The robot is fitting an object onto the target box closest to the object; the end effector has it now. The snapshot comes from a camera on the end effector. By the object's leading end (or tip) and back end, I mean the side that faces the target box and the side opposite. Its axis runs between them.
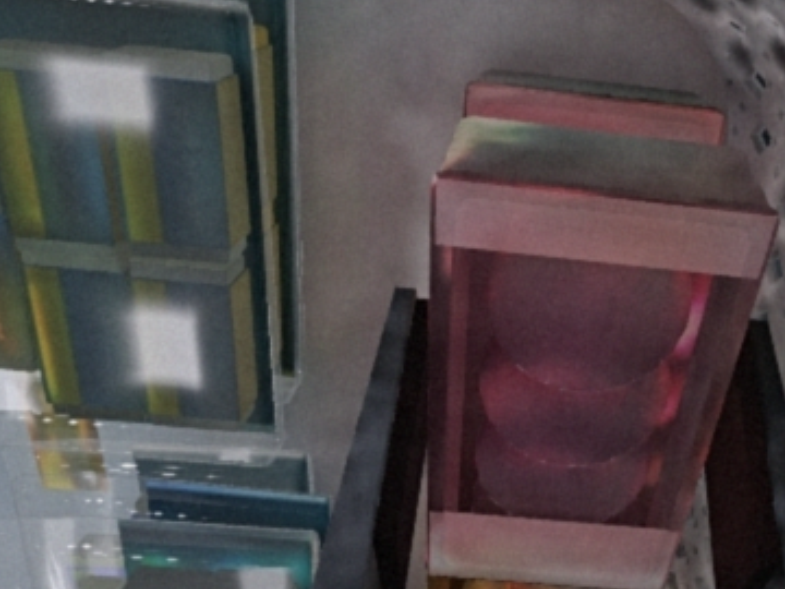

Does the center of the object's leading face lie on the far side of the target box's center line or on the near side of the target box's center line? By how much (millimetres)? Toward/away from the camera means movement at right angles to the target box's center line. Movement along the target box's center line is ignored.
Near side, 0.2 mm
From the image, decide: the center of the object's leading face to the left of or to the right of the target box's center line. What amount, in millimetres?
Right, 0.4 mm
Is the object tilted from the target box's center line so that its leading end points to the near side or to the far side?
Near side
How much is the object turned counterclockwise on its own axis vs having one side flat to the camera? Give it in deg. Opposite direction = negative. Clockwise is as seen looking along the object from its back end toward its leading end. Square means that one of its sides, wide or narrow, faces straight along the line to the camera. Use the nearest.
-6
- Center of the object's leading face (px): [573, 347]
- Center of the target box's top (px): [570, 317]
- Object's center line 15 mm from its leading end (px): [572, 400]
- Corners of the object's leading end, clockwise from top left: [456, 113], [752, 149], [653, 508], [443, 491]
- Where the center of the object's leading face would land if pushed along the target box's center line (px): [572, 316]
